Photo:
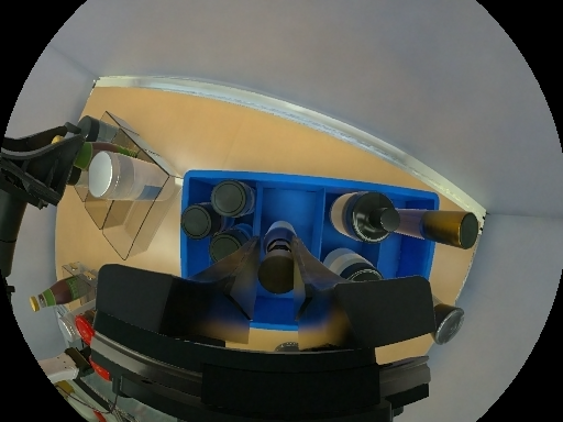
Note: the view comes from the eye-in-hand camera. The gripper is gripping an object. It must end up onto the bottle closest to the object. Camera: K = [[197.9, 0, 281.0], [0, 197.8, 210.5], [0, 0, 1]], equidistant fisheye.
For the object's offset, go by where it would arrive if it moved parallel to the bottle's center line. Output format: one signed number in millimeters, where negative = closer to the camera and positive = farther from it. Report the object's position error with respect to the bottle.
3.3

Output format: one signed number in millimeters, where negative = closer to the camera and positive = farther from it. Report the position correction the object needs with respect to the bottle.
-3.3

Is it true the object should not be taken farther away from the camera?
Yes
